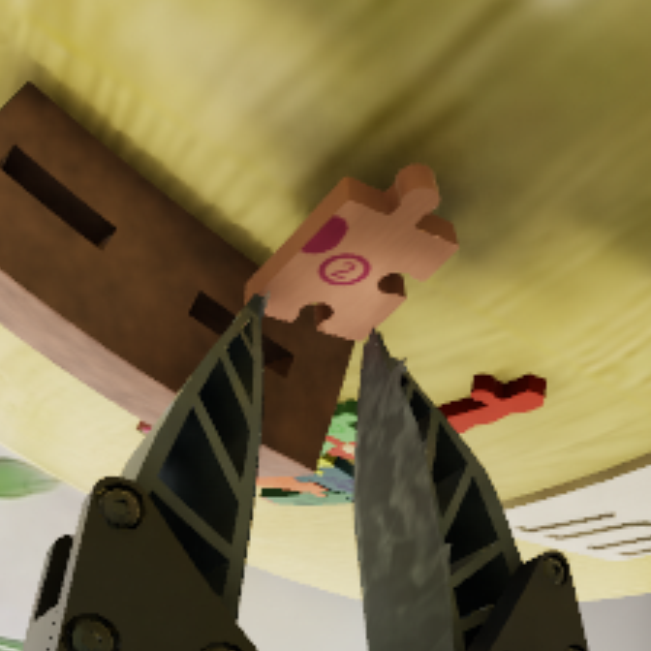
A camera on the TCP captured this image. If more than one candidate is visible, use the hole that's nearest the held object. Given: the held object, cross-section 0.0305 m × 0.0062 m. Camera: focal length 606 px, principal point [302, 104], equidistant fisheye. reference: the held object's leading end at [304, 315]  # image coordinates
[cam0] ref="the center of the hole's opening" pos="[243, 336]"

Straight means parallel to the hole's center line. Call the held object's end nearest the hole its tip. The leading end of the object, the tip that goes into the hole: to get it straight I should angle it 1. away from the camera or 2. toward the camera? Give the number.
1

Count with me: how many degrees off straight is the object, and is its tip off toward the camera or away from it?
2 degrees, toward the camera.

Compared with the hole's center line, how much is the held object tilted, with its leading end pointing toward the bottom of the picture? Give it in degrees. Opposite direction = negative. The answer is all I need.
14

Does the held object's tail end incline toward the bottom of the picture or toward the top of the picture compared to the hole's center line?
Up

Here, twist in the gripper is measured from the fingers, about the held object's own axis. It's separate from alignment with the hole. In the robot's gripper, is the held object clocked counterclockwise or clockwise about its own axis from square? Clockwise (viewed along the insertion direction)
Counterclockwise

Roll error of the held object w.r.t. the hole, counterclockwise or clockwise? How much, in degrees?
Counterclockwise, 14°

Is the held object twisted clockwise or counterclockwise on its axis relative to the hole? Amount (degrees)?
Counterclockwise, 14°

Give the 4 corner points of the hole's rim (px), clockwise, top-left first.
[199, 290], [294, 355], [286, 379], [187, 314]

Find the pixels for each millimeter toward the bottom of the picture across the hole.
3.9

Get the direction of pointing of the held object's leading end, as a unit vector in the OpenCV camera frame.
[-0.52, 0.69, 0.50]

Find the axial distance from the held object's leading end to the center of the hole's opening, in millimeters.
24.1 mm

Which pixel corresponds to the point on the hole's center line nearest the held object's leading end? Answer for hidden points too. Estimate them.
[302, 313]

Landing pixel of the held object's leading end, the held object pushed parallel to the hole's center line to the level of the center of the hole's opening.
[245, 337]

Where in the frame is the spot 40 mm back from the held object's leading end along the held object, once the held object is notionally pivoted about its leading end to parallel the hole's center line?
[439, 257]
